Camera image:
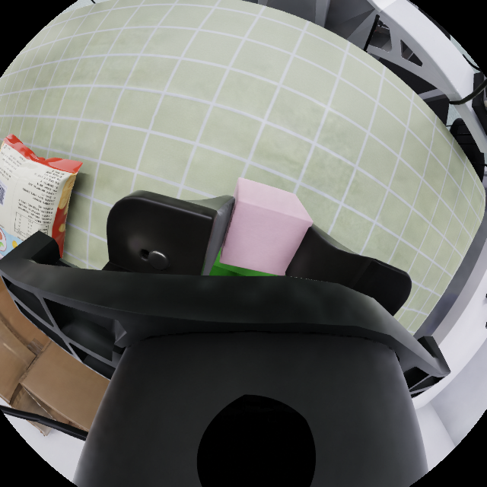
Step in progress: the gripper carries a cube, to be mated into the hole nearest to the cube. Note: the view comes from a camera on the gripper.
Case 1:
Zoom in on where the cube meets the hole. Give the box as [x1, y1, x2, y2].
[120, 190, 320, 390]
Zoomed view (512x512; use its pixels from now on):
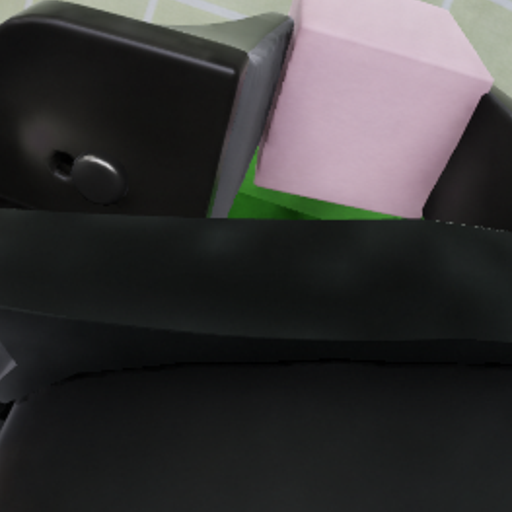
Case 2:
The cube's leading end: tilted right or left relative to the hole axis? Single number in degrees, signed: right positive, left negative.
1
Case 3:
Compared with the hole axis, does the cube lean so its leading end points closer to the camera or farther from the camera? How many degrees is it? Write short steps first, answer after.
If it were straight, the cube would be seen about 71° from end-on
It's seen about 56° from end-on
Its tail end leans 71 - 56 = 15° closer to the camera, so its leading end points farther from the camera
Answer: farther, 15°
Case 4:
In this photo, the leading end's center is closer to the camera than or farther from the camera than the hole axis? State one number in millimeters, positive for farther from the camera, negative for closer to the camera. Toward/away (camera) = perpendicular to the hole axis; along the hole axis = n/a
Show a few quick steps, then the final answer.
Leading end at (335, 154), hole at (282, 240)
Gap along the axis ≈ 27.0 mm
Pushed straight in, it lands at (294, 250)
Its miss has a component of 5.6 px closer to the camera
Scale that way ≈ 2.01 px/mm
Offset = 5.6 / 2.01 = 2.8 mm
Answer: -2.8
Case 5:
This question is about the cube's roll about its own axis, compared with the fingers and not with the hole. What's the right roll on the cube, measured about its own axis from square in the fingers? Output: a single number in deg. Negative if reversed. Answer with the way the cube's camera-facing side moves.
6
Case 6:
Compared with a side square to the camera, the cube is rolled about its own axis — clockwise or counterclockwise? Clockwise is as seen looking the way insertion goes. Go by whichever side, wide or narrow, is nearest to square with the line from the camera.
counterclockwise
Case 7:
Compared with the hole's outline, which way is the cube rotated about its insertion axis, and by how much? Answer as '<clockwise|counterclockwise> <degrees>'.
counterclockwise 5
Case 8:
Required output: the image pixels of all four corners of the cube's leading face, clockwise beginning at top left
(264, 96), (396, 129), (419, 222), (252, 187)
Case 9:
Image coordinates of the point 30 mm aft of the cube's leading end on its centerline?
(381, 35)
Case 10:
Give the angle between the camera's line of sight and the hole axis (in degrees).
60°
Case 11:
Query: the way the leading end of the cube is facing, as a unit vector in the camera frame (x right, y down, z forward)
[-0.28, 0.79, 0.54]
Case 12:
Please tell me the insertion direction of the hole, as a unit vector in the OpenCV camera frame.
[-0.36, 0.88, 0.30]
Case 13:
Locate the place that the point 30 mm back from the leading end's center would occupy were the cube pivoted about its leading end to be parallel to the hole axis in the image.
(387, 29)
